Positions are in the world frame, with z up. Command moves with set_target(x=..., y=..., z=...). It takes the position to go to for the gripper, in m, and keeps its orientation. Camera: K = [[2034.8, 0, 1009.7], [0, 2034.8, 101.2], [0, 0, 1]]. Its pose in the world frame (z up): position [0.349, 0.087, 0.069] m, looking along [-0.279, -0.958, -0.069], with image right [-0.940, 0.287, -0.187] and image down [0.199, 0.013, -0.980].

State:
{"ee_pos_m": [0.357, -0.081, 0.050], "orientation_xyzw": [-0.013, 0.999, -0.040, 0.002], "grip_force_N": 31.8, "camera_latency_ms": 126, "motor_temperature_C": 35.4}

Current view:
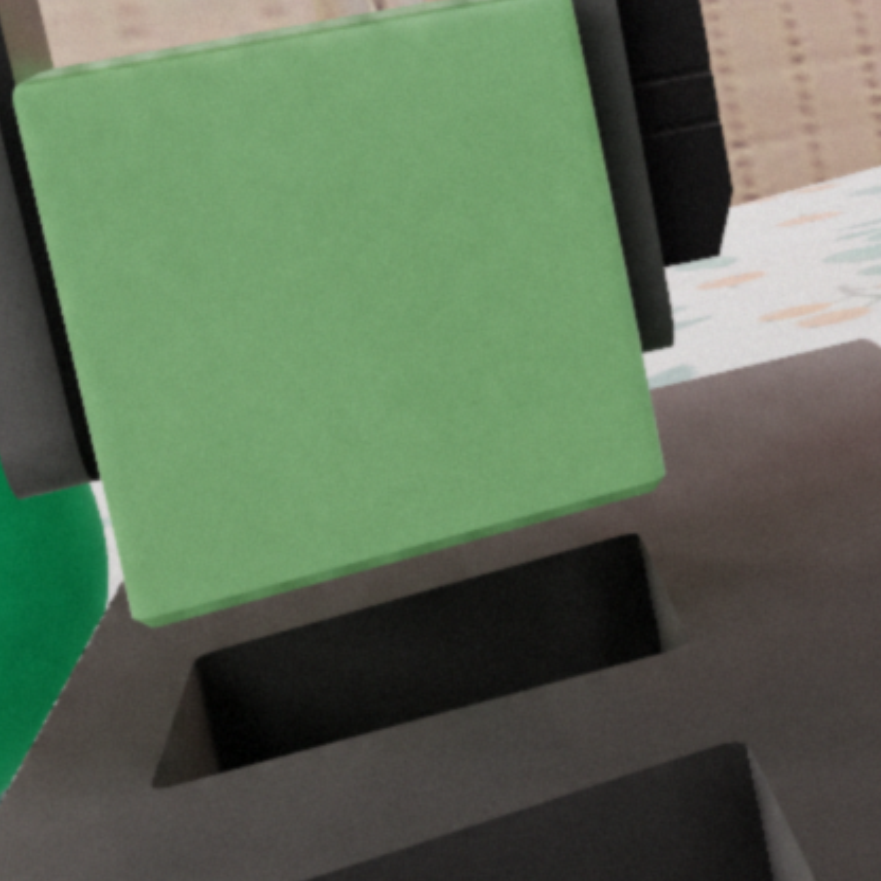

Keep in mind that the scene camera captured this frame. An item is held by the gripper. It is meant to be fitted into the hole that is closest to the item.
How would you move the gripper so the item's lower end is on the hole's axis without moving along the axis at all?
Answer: set_target(x=0.356, y=-0.083, z=0.050)
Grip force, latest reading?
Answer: 31.8 N
